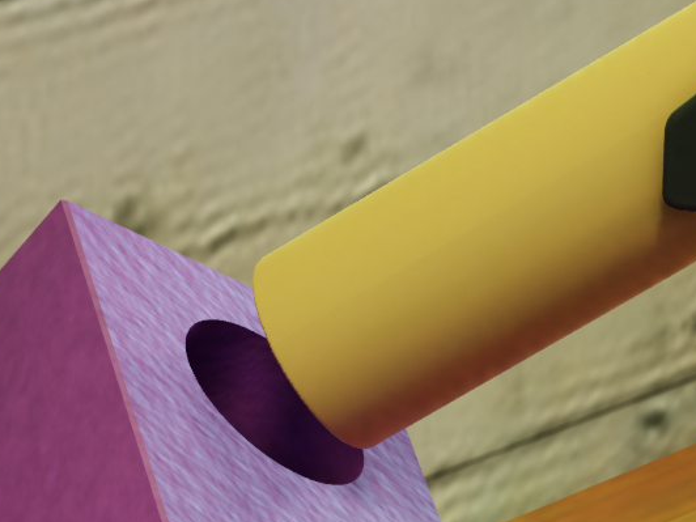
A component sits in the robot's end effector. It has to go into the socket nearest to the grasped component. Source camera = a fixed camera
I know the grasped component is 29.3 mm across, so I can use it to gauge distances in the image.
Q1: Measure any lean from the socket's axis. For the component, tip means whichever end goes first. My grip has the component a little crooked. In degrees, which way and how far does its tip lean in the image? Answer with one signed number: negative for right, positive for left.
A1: 17°

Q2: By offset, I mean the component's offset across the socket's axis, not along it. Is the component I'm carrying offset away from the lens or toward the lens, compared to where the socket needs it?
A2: It's offset toward the lens.

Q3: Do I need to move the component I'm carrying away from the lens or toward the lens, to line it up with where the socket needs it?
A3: I need to move it away from the lens.
